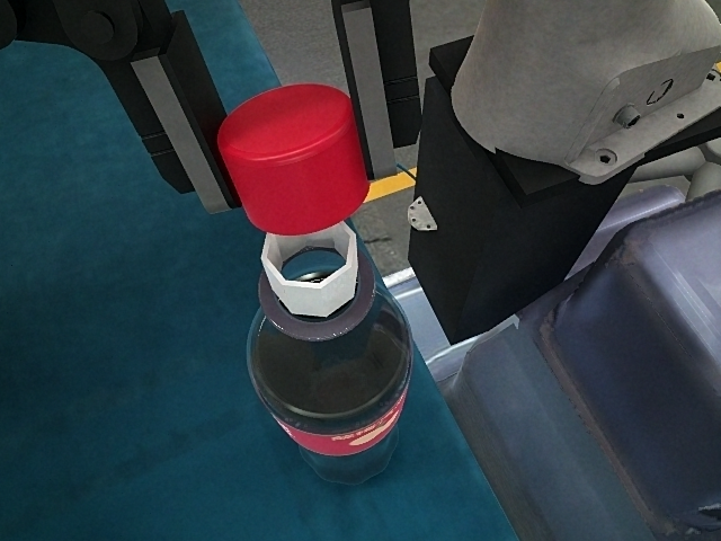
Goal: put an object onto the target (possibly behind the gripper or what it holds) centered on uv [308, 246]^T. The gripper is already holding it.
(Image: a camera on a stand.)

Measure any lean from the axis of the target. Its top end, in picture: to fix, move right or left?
right

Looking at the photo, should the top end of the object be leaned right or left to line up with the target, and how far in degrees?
Right, 6°

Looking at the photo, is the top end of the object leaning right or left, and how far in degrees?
Left, 6°

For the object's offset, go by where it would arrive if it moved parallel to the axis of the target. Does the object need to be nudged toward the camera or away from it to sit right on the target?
Toward it

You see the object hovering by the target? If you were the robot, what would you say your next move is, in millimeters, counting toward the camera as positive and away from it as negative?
+5.4 mm

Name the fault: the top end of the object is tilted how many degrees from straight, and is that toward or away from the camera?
18 degrees away from the camera

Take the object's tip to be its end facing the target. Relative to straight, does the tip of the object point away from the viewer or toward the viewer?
toward

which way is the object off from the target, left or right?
right
